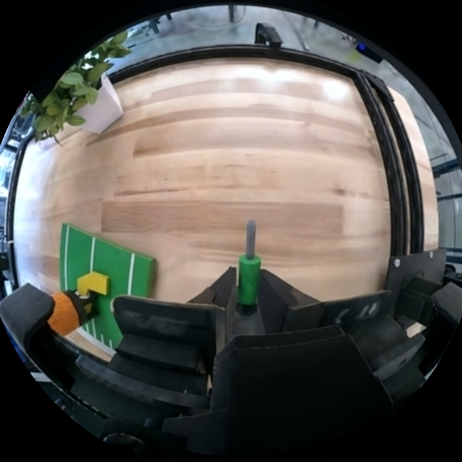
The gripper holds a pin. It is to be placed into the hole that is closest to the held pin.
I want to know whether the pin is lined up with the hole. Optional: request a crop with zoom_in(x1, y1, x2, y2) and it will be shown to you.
zoom_in(170, 230, 300, 360)
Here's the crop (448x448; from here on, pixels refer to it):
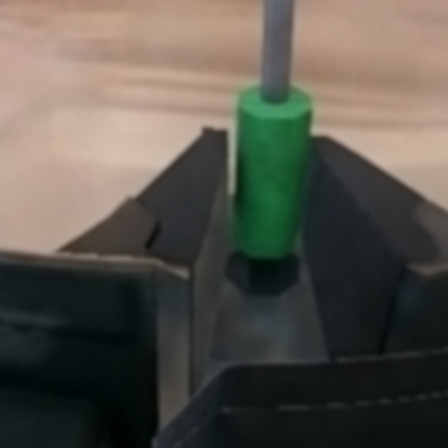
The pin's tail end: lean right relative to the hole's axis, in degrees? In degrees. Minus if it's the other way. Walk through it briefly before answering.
Leading end at (265,236)
30 mm back along its center line: (274,102)
If it were straight, that would be at (272,113)
The difference has a component of 2.1 px right
At about 5.95 px/mm, that's 2.1 / 5.95 = 0.4 mm
Its tail end leans asin(0.4 / 30) = 1° that way, so its leading end points left
Final answer: 1
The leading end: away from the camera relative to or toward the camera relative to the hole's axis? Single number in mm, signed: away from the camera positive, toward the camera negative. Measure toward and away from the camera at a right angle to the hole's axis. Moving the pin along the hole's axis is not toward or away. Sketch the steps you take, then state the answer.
Leading end at (265,236), hole at (263,268)
Gap along the axis ≈ 6.4 mm
Pushed straight in, it lands at (264,257)
Its miss has a component of 10.2 px away from the camera
Scale that way ≈ 3.7 px/mm
Offset = 10.2 / 3.7 = 2.8 mm
Final answer: 2.8
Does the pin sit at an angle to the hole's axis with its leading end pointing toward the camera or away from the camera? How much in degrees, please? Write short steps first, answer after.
If it were straight, the pin would be seen about 43° from end-on
It's seen about 50° from end-on
Its tail end leans 50 - 43 = 7° away from the camera, so its leading end points toward the camera
Final answer: toward, 7°
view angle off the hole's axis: 40°
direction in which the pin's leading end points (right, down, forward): [-0.01, 0.95, 0.30]
